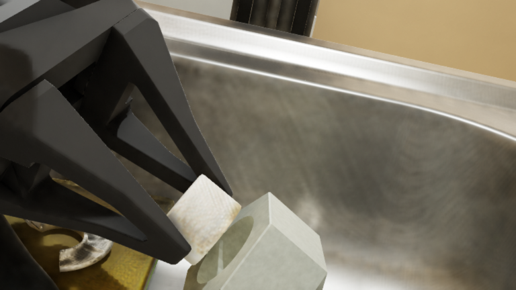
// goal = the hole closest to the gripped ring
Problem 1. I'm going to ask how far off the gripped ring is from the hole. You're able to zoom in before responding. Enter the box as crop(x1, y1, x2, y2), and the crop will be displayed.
crop(130, 140, 280, 290)
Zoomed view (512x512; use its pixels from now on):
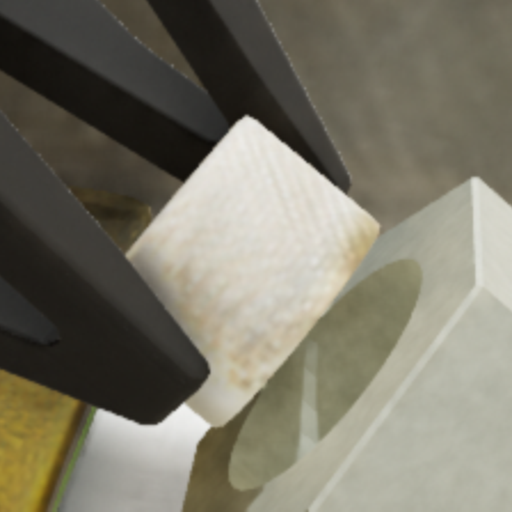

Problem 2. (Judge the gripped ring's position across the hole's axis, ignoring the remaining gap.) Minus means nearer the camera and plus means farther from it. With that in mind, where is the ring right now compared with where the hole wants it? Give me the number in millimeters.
+1.8 mm

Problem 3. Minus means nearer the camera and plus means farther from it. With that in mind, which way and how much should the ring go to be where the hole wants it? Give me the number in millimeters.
-1.8 mm

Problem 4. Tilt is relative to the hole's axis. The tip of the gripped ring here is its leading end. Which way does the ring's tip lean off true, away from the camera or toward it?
Toward

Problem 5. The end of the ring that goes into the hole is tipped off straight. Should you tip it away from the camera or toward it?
away

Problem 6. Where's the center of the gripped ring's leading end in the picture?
(300, 326)

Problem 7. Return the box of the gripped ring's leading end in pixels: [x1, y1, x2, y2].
[216, 225, 382, 429]

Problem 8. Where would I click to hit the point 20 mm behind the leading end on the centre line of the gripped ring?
(164, 214)

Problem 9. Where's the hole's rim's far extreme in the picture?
(295, 345)

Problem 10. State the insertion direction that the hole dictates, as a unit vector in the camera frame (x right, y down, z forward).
[0.72, 0.66, 0.21]

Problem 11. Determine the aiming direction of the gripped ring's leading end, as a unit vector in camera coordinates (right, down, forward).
[0.77, 0.64, 0.03]

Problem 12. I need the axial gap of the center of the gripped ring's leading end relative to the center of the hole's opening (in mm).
5.0 mm

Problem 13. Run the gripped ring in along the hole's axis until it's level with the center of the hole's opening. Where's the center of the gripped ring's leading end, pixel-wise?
(332, 354)

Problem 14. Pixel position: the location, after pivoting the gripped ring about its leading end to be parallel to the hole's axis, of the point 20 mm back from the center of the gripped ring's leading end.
(167, 214)
